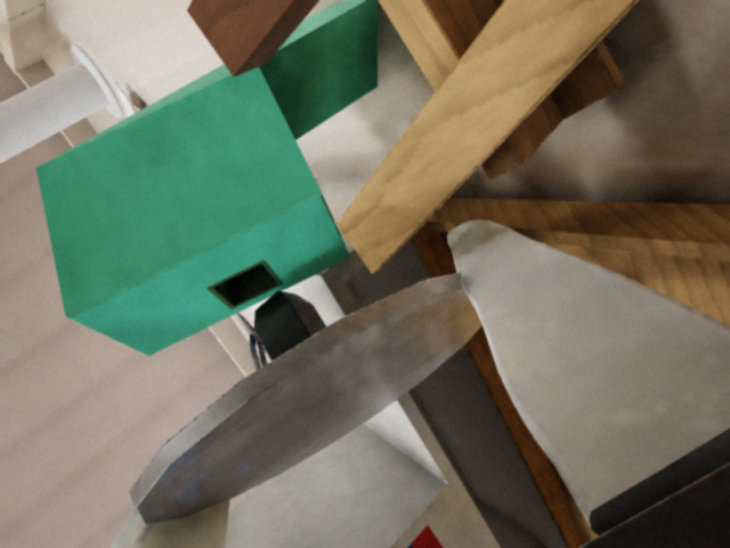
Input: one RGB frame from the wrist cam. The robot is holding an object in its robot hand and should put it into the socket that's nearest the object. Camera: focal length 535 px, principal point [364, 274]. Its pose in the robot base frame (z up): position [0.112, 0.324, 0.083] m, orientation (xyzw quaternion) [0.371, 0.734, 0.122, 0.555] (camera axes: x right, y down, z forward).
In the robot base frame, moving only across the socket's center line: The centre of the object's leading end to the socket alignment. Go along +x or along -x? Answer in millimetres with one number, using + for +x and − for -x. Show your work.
Move right ≈ -4.1 mm, along [-0.07, 0.33, -0.94]
Move farther from the camera ≈ -5.0 mm, along [0.99, 0.12, -0.03]
x: -4.1 × -0.07 + -5.0 × 0.99 = -4.7 mm
Answer: -4.7

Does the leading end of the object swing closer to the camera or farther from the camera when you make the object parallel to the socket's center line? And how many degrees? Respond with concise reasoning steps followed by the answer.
If it were straight, the object would be seen about 63° from end-on
It's seen about 67° from end-on
Its tail end leans 67 - 63 = 4° farther from the camera, so its leading end points closer to the camera
Answer: farther, 4 degrees

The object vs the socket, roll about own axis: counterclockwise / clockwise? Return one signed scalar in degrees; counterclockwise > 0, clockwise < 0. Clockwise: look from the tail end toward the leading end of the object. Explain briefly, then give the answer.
Across its leading end, its midline runs from [261, 313] to [288, 290]
Matched to the socket, that would run from [258, 312] to [291, 291]
So it's rolled about 19° counterclockwise
Answer: +19

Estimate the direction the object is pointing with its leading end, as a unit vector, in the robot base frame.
[0.06, -0.98, -0.20]

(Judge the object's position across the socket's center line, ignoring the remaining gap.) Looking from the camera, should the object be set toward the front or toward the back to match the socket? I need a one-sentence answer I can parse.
It should be set toward the front.

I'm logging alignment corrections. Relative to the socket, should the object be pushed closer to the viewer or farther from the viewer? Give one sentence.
It should be pushed closer to the viewer.

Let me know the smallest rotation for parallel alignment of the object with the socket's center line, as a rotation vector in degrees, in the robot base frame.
[8, 0, 3]

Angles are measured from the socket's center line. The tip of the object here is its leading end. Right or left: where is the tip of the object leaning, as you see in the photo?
left

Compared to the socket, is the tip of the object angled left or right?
Left.

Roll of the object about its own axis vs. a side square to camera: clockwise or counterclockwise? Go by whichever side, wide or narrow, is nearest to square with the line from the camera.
counterclockwise

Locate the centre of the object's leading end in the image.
[275, 301]

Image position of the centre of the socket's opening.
[247, 285]

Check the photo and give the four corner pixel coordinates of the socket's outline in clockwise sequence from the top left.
[212, 287], [261, 263], [278, 284], [233, 306]

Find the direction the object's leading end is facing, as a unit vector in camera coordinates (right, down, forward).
[-0.53, -0.77, 0.35]

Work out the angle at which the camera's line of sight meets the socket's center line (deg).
61 degrees

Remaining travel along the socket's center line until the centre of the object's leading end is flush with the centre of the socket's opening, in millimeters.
3.2 mm

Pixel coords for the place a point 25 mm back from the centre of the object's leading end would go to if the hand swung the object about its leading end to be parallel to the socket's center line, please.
[318, 410]

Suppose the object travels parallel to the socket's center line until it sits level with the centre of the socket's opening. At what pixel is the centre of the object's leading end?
[270, 289]
